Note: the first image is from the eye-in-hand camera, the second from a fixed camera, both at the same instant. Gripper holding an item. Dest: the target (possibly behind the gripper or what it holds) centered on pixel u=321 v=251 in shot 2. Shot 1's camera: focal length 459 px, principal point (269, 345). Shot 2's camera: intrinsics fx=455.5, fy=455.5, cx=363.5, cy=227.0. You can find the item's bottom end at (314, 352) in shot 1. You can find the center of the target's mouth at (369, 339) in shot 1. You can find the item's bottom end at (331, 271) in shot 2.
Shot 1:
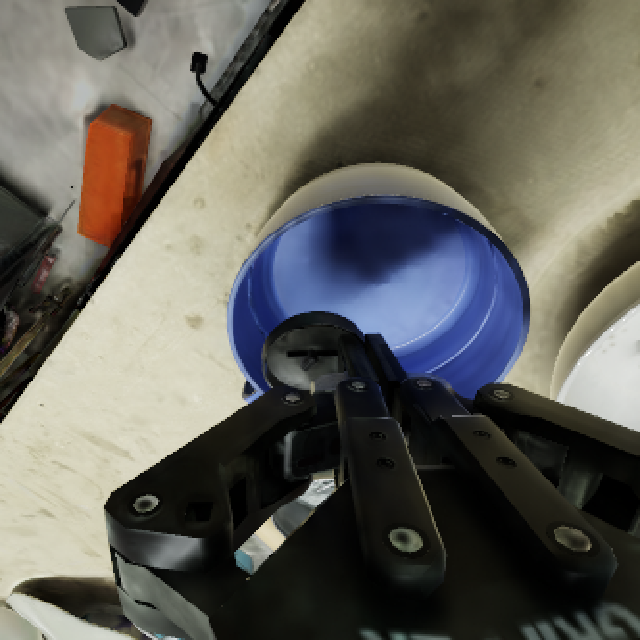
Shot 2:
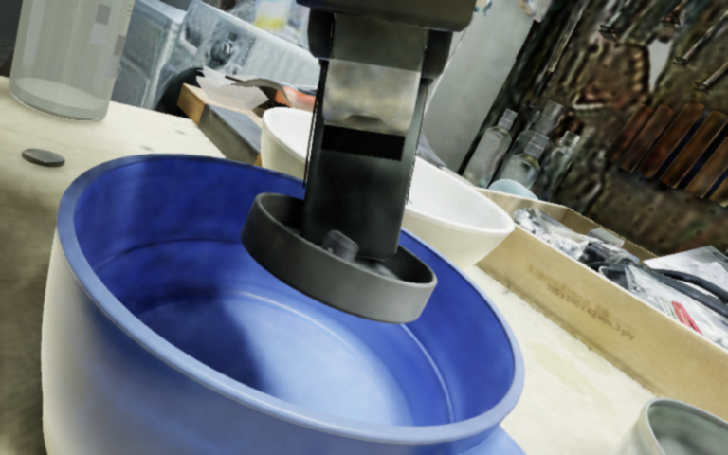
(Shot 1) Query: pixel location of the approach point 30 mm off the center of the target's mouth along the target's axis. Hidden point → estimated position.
(372, 397)

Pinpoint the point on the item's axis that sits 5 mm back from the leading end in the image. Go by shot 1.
(315, 361)

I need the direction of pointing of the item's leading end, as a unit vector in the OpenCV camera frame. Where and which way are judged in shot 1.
[-0.01, -0.64, 0.77]

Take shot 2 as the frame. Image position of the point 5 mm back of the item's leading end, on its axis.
(342, 249)

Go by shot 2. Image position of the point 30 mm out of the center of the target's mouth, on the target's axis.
(372, 138)

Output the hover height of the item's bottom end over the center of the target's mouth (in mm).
5.6 mm

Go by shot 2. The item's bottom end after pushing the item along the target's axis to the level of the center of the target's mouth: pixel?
(321, 294)

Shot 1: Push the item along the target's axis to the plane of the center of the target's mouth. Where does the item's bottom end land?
(315, 343)

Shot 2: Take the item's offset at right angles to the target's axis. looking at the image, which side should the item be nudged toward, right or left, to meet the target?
left

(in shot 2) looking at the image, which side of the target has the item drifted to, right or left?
right

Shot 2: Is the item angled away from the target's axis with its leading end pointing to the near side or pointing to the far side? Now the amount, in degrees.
Near side, 8°

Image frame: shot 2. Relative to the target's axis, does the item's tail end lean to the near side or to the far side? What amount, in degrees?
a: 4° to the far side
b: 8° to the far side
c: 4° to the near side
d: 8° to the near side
b

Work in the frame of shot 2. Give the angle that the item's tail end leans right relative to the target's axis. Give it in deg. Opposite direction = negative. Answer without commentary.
1

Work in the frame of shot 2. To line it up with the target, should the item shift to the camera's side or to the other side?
the other side

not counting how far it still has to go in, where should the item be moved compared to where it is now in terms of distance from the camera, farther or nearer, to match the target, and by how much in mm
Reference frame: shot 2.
farther, 19.6 mm

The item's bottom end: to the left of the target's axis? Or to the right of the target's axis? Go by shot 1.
Left

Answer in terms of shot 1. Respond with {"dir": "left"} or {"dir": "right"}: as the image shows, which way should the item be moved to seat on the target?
{"dir": "right"}

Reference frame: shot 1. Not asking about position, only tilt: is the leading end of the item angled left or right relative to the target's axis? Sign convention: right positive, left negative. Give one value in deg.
-8

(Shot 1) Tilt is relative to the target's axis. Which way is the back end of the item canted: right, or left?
It's canted right.
